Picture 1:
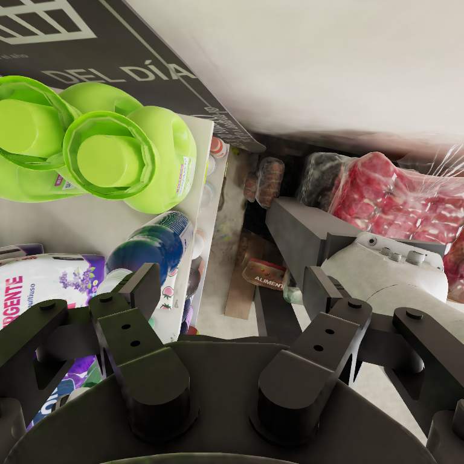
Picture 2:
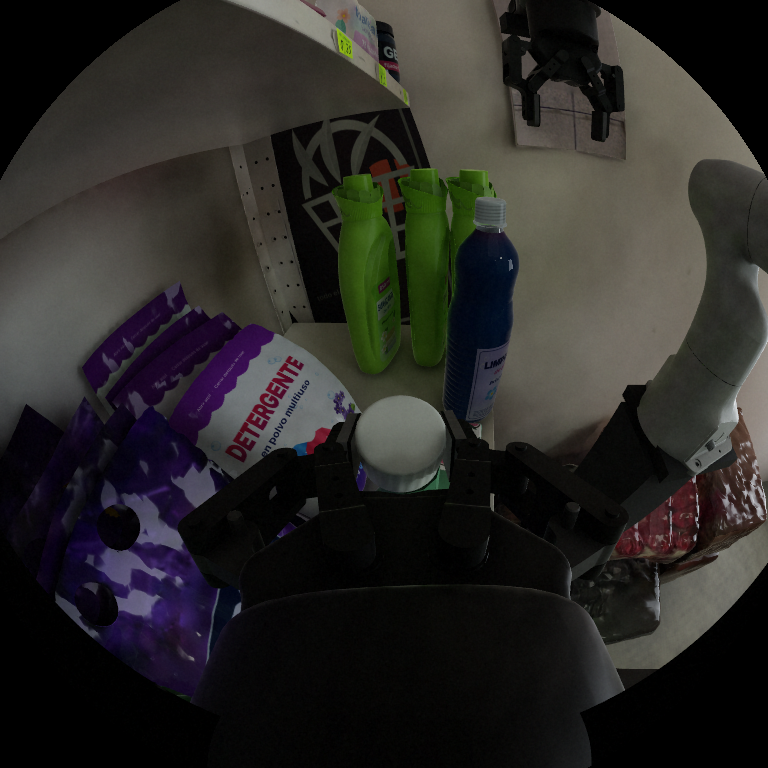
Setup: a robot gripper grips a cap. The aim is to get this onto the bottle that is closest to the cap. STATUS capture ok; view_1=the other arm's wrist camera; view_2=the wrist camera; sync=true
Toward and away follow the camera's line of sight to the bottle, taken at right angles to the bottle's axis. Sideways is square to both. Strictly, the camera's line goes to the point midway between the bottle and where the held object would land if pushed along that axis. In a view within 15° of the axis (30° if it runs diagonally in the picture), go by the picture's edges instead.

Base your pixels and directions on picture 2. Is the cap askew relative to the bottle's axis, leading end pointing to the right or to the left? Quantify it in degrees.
2.7° left

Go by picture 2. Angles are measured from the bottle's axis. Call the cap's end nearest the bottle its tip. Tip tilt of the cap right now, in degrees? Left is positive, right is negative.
+2.7°

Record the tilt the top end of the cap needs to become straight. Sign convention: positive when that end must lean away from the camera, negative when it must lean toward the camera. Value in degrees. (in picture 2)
13.3°

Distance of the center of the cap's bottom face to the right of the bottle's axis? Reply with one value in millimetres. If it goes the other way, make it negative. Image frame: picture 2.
-3

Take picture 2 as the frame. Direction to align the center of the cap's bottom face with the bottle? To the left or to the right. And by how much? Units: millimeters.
3 mm right
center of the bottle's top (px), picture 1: (92, 392)
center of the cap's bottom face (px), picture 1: (87, 396)
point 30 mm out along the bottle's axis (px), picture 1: (80, 410)
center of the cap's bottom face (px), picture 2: (400, 456)
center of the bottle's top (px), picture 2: (407, 463)
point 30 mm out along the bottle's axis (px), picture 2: (404, 432)
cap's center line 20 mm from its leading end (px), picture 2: (401, 443)
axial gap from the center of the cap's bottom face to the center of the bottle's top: 8 mm
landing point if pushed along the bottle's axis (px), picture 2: (401, 463)
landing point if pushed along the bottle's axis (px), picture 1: (90, 392)

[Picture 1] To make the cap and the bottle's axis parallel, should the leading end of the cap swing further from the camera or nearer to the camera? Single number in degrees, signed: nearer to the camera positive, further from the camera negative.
-9.0

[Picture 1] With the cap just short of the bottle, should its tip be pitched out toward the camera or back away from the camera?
Back away from the camera
